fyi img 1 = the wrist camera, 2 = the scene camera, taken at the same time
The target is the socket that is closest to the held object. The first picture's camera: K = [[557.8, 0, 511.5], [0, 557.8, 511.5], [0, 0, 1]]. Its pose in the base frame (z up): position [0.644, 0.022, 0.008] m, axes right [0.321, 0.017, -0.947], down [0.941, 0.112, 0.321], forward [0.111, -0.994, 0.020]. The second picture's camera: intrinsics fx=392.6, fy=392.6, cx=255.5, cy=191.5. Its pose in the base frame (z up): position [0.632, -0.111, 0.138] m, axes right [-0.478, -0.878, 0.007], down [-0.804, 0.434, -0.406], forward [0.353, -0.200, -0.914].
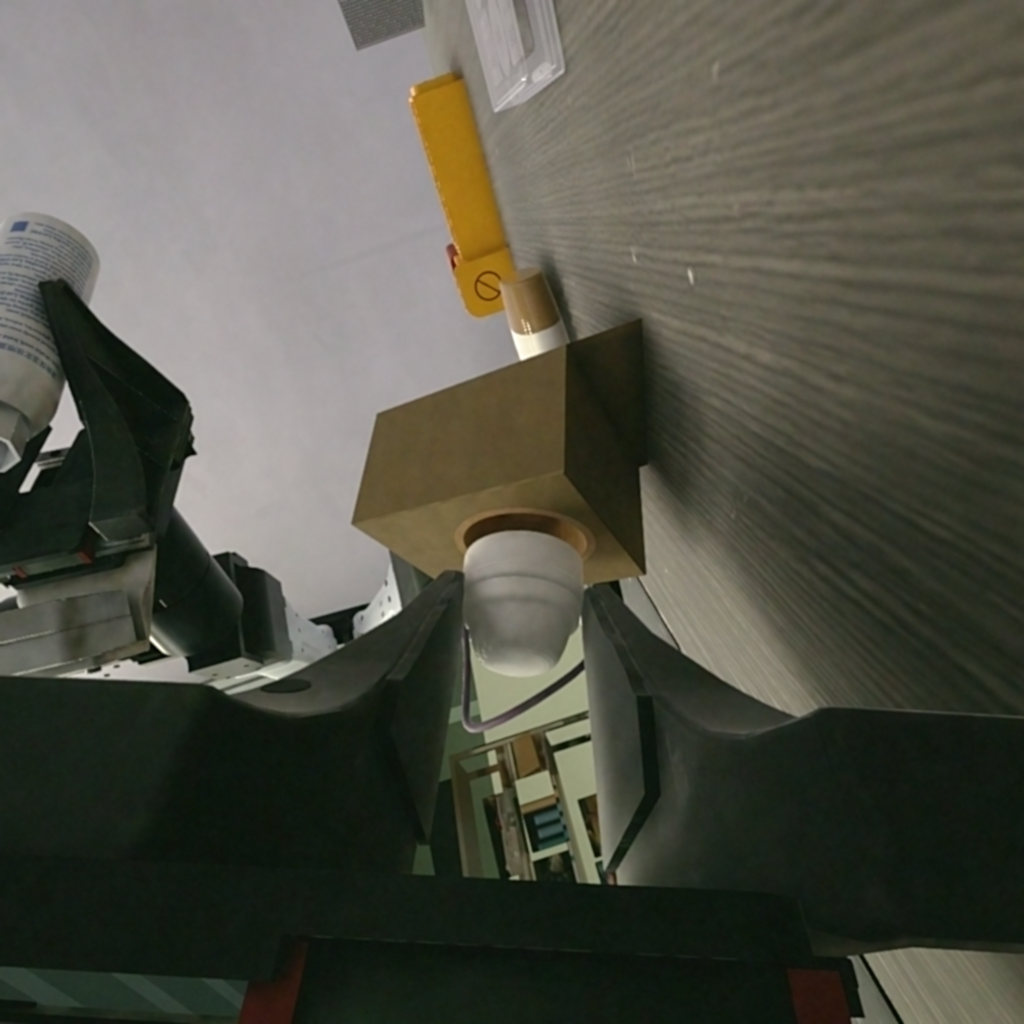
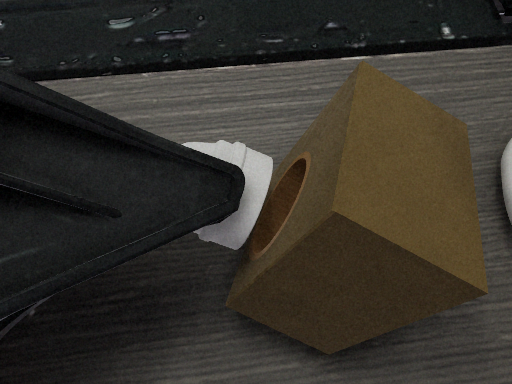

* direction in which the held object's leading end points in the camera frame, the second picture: [0.92, 0.36, 0.18]
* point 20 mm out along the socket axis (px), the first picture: [521, 607]
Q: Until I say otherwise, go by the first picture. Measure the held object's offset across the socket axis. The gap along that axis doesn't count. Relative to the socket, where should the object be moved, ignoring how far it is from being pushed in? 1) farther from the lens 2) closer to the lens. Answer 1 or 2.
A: 1
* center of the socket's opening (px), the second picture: [277, 205]
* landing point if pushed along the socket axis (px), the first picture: [524, 538]
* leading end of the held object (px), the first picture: [523, 564]
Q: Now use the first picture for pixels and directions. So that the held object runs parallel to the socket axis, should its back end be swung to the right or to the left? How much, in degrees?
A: 0 degrees
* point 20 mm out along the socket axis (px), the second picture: [226, 178]
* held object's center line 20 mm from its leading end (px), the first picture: [519, 628]
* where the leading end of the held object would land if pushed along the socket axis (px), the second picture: [273, 214]
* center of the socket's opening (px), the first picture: [524, 544]
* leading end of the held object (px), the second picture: [252, 203]
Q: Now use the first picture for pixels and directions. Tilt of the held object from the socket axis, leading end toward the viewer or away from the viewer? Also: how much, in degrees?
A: 7 degrees away
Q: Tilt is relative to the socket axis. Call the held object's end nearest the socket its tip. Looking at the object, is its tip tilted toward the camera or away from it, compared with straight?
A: away
